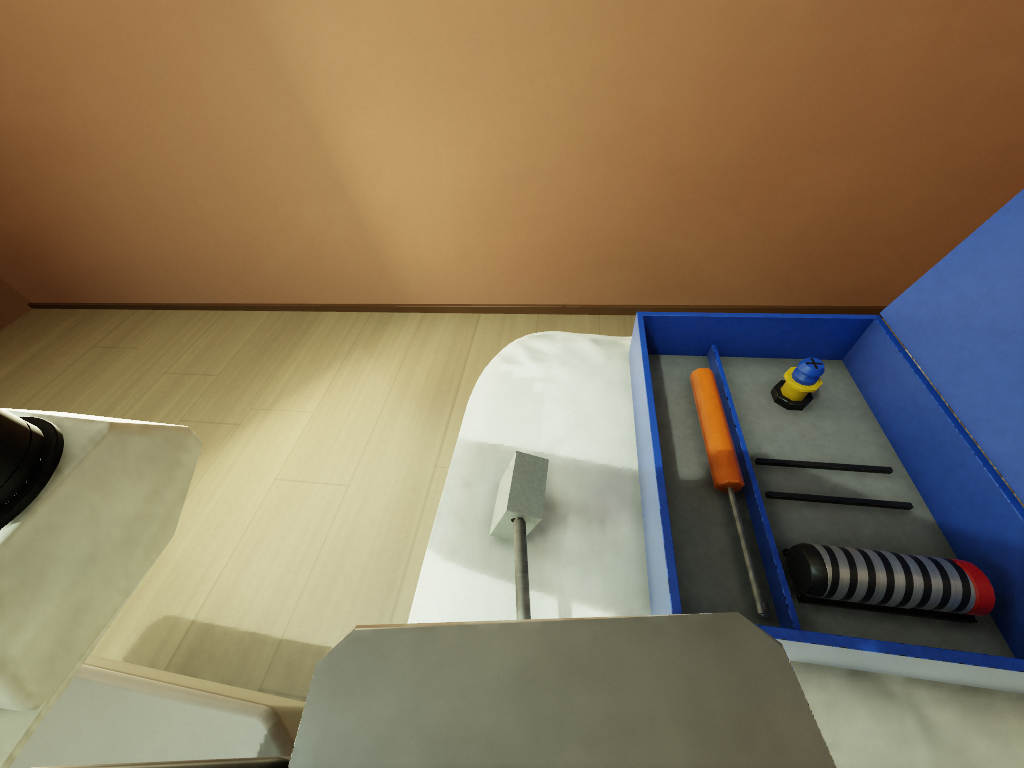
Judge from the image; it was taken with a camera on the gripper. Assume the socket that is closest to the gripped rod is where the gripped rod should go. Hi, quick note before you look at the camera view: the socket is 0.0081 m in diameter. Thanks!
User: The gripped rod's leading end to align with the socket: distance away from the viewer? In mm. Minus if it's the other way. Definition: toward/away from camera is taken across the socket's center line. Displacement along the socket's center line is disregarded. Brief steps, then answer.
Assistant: Leading end at (519, 518), socket at (518, 521)
Gap along the axis ≈ 0.5 mm
Pushed straight in, it lands at (519, 517)
Its miss has a component of 4.2 px toward the viewer
Scale that way ≈ 0.75 px/mm
Offset = 4.2 / 0.75 = 5.6 mm
So: +5.6
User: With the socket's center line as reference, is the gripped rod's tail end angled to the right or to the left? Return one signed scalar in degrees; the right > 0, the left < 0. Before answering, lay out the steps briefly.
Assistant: Leading end at (519, 518)
30 mm back along its center line: (522, 586)
If it were straight, that would be at (509, 585)
The difference has a component of 13.2 px to the right
At about 2.31 px/mm, that's 13.2 / 2.31 = 5.7 mm
Its tail end leans asin(5.7 / 30) = 11° that way, so its leading end points to the left
So: +11
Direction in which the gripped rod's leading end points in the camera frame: [-0.03, -0.76, 0.64]
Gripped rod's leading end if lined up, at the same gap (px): (518, 522)
